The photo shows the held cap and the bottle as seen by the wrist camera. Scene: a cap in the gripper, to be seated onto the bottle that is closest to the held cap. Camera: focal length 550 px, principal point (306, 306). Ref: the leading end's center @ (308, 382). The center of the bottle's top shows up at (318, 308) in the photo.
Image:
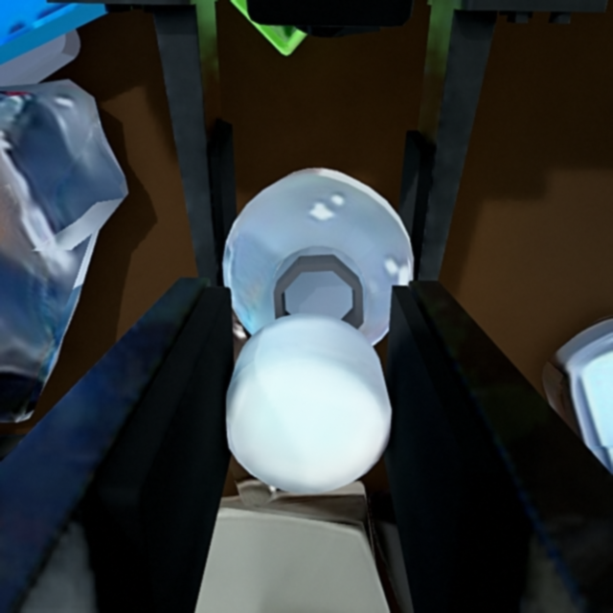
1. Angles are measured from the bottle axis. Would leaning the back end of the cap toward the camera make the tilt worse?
No
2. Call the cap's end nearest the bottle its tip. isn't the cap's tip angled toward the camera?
yes
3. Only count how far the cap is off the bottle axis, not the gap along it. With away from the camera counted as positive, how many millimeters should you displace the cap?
-5.6 mm
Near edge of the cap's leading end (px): (307, 312)
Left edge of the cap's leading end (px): (234, 382)
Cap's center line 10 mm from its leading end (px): (306, 418)
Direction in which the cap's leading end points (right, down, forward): [0.02, -0.34, 0.94]
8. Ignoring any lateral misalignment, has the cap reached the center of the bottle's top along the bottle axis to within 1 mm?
No
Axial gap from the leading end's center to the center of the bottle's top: 20.5 mm
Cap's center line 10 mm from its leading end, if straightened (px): (307, 413)
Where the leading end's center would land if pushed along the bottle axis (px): (309, 337)
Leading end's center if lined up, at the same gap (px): (320, 346)
